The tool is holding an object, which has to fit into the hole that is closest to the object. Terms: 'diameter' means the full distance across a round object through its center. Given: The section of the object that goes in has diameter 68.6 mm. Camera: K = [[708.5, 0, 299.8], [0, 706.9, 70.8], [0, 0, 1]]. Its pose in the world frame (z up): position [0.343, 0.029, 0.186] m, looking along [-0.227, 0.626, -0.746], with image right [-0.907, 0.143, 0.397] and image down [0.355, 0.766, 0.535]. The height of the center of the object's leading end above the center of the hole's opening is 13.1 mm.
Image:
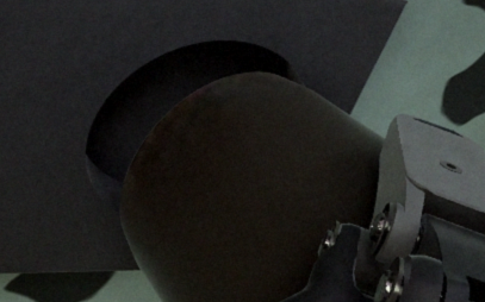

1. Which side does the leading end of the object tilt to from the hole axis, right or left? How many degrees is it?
15° left
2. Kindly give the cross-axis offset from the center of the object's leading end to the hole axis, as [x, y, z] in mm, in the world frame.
[0.3, 0.4, 0.0]
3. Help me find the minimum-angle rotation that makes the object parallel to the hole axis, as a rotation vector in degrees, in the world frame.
[4, 15, 0]
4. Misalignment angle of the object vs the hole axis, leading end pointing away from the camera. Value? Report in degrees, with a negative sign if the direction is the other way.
-5
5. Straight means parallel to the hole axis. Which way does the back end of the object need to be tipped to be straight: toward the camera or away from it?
The back end needs to be tipped toward the camera.
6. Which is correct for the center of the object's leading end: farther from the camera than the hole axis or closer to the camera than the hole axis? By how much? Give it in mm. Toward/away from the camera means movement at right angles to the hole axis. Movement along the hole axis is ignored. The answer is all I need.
0.3 mm closer
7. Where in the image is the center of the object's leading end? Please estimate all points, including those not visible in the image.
[218, 165]
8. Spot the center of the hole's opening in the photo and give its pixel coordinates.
[204, 139]
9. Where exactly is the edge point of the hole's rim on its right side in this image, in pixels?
[306, 89]
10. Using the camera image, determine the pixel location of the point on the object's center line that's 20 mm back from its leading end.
[259, 206]
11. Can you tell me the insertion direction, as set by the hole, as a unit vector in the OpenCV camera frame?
[-0.40, -0.54, 0.75]
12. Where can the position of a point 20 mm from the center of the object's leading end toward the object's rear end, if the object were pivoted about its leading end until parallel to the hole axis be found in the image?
[241, 213]
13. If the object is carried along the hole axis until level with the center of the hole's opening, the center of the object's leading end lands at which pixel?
[204, 138]
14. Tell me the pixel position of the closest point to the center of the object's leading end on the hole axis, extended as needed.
[217, 167]
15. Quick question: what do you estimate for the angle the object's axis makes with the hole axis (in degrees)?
16
